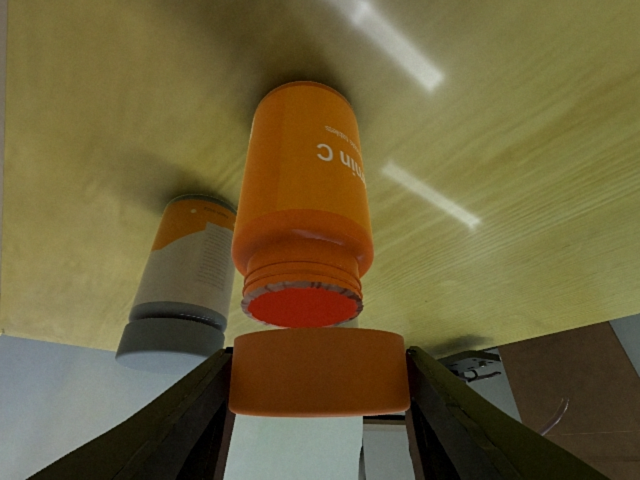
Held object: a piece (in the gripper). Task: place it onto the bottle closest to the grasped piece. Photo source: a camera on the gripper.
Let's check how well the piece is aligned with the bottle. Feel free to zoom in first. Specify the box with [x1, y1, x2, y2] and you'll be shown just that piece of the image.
[210, 190, 500, 480]
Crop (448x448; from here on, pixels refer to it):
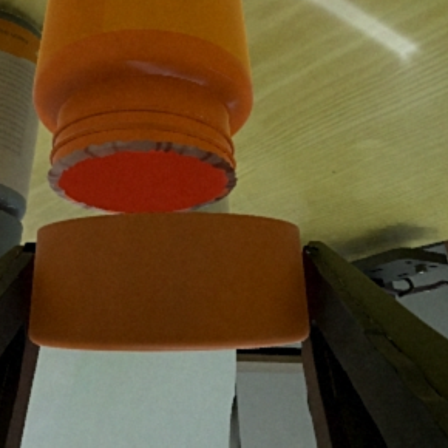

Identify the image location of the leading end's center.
(168, 232)

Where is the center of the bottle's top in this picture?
(143, 186)

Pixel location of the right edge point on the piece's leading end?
(294, 231)

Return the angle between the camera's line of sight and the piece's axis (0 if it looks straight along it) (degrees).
83°

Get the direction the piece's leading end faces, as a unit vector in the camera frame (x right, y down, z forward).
[-0.01, -0.91, 0.42]

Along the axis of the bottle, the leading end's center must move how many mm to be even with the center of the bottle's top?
10.7 mm

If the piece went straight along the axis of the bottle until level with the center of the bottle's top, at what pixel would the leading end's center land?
(167, 181)

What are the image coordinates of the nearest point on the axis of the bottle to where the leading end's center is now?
(142, 237)

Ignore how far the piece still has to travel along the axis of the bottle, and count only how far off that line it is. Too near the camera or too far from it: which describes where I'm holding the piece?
Too near the camera.

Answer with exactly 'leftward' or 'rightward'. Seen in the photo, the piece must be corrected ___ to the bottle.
leftward

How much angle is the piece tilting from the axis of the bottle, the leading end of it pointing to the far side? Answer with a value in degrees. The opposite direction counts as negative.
-10

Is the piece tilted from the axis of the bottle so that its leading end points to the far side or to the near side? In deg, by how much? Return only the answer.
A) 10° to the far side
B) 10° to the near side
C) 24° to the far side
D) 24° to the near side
B
